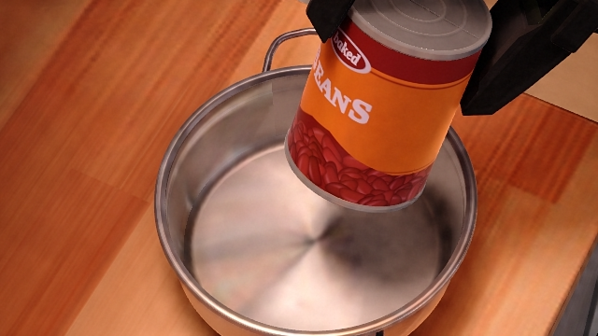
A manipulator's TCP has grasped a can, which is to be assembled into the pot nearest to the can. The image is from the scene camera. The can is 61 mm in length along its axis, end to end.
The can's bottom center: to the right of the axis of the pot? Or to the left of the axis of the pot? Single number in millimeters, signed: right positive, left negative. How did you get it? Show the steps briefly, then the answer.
Bottom at (354,162), pot at (314,195)
Gap along the axis ≈ 10.1 mm
Pushed straight in, it lands at (354,180)
Its miss has a component of 39.3 px right
Scale that way ≈ 3.29 px/mm
Offset = 39.3 / 3.29 = 11.9 mm
So: 11.9
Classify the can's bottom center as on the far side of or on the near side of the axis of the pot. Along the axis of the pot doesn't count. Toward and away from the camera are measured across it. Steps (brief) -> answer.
Bottom at (354,162), pot at (314,195)
Gap along the axis ≈ 10.1 mm
Pushed straight in, it lands at (354,180)
Its miss has a component of 15.3 px to the far side
Scale that way ≈ 2.78 px/mm
Offset = 15.3 / 2.78 = 5.5 mm
So: Far side
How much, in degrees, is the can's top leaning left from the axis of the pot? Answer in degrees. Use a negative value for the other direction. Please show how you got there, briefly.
Bottom at (354,162)
50 mm back along its center line: (405,33)
If it were straight, that would be at (357,64)
The difference has a component of 48.4 px right
At about 3.56 px/mm, that's 48.4 / 3.56 = 13.6 mm
Its top leans asin(13.6 / 50) = 16° that way, so its bottom points left
So: -16
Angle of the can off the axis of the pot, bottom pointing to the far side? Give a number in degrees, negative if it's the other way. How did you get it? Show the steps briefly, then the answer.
Bottom at (354,162)
50 mm back along its center line: (405,33)
If it were straight, that would be at (357,64)
The difference has a component of 39.7 px to the far side
At about 2.87 px/mm, that's 39.7 / 2.87 = 13.8 mm
Its top leans asin(13.8 / 50) = 16° that way, so its bottom points to the near side
So: -16
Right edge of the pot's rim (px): (468,196)
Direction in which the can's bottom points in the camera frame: [-0.27, 0.73, 0.63]
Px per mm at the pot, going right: 3.3
